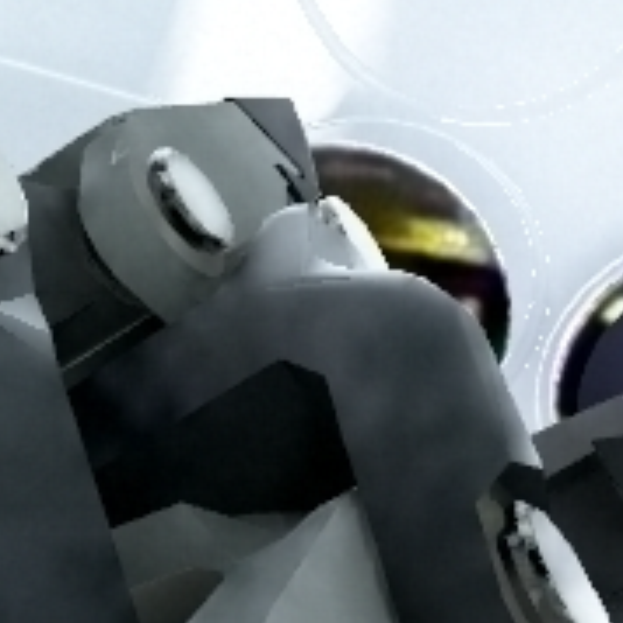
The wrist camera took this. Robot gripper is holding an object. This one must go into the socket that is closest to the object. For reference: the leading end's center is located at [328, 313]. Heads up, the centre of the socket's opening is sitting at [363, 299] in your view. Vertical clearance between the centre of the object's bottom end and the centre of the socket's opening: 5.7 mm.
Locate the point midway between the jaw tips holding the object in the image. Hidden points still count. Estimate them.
[332, 307]

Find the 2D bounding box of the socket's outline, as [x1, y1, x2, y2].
[175, 120, 543, 455]

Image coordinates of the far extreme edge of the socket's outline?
[381, 455]

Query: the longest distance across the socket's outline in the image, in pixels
369 px

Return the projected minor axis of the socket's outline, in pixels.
331 px

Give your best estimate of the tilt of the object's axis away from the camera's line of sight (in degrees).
25 deg

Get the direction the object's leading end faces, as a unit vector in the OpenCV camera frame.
[-0.01, -0.37, 0.93]

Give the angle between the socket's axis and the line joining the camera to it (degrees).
26 deg

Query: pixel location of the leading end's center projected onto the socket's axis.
[366, 319]

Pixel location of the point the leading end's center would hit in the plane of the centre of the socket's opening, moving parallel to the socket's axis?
[326, 293]

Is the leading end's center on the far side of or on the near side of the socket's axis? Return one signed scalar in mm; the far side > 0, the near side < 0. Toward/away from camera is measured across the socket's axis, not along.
-1.5

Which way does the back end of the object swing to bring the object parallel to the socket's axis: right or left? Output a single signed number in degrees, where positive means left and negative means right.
-5

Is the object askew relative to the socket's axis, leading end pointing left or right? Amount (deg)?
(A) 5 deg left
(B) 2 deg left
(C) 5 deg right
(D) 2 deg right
C
